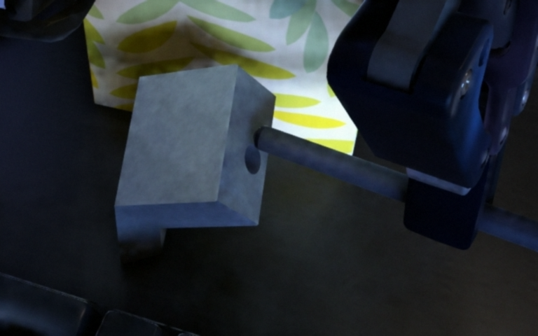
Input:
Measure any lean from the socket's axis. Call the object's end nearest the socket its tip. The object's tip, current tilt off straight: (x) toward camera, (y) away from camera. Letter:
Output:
x

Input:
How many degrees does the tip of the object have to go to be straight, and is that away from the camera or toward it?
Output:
4.9°, away from the camera

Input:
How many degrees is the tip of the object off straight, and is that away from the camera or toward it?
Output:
4.9°, toward the camera

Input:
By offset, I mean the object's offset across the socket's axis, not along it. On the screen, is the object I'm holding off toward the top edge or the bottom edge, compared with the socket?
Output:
top

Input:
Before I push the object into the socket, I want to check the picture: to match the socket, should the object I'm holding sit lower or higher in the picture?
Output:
lower

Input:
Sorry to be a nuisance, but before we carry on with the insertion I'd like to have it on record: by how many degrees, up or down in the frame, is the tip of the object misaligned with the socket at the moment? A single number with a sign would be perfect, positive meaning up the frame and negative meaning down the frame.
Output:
+22.2°
